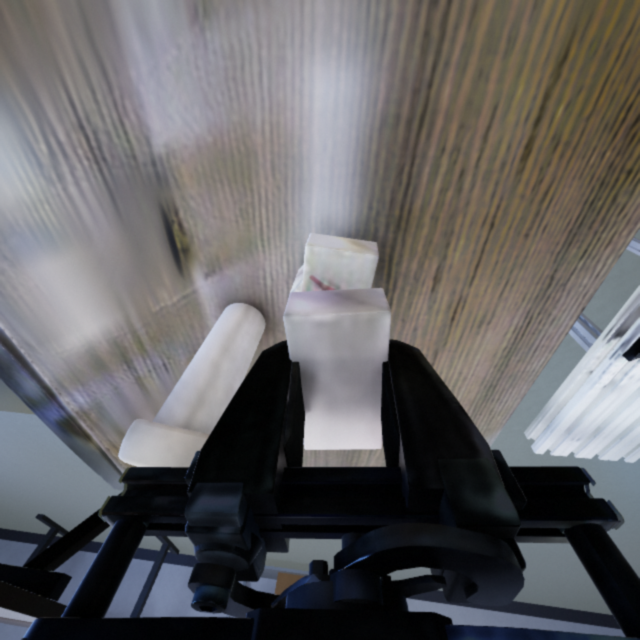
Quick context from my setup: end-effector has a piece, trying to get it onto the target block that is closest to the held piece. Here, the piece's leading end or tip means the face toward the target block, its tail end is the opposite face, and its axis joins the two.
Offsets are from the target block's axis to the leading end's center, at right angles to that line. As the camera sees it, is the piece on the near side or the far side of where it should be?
the far side

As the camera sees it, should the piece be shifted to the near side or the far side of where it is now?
the near side

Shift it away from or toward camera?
Toward

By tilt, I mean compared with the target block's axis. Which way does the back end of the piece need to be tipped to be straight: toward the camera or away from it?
The back end needs to be tipped away from the camera.

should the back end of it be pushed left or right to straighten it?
left

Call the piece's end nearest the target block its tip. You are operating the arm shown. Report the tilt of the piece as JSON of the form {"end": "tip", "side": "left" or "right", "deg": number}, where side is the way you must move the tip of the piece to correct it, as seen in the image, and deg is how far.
{"end": "tip", "side": "right", "deg": 4}

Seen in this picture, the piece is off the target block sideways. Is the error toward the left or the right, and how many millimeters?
Toward the right, 4.6 mm

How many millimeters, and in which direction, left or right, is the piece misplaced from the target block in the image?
4.6 mm, right

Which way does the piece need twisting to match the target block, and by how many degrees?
Clockwise, 11°

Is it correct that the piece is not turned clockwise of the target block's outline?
Yes

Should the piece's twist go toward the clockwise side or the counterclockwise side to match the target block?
clockwise
